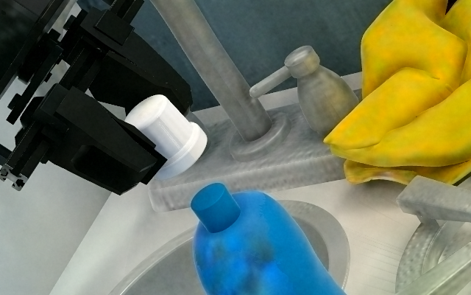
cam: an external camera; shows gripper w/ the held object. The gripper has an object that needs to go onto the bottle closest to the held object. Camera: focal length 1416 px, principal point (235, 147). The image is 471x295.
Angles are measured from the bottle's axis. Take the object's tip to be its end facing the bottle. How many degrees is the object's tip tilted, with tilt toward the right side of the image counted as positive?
4.2°
